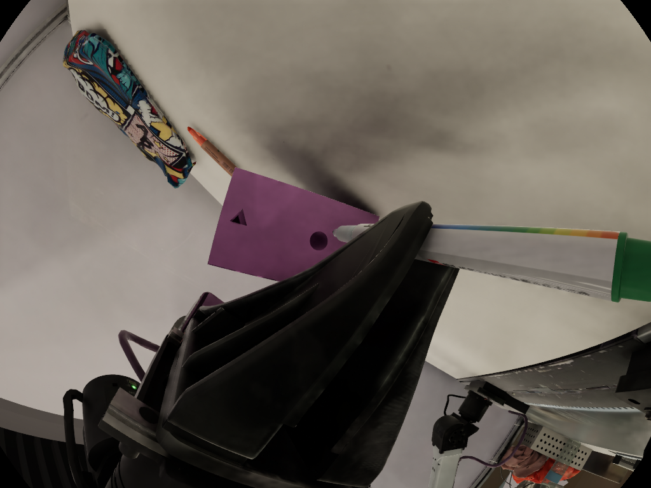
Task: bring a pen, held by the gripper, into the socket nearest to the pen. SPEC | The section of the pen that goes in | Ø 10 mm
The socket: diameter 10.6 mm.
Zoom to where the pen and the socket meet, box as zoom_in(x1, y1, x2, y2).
zoom_in(290, 200, 390, 300)
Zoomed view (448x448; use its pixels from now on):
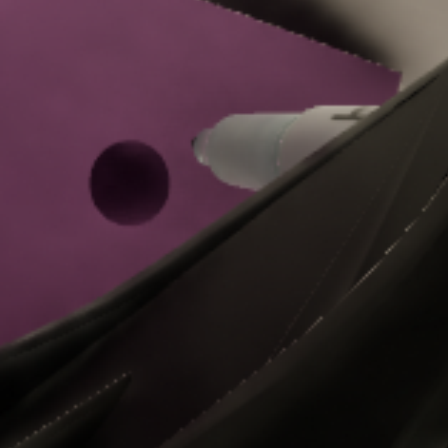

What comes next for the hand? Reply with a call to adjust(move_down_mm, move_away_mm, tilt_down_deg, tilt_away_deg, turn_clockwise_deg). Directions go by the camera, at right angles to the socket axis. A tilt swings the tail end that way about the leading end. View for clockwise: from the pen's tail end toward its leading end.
adjust(4.4, -6.1, -3, 4, 0)
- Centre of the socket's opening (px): [130, 183]
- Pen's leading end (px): [199, 145]
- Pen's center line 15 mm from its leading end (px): [248, 150]
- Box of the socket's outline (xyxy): [89, 140, 169, 226]
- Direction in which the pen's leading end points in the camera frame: [-0.33, -0.08, 0.94]
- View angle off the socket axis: 21 degrees
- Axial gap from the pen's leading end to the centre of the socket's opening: 7.2 mm
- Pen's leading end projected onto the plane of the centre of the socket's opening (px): [175, 146]
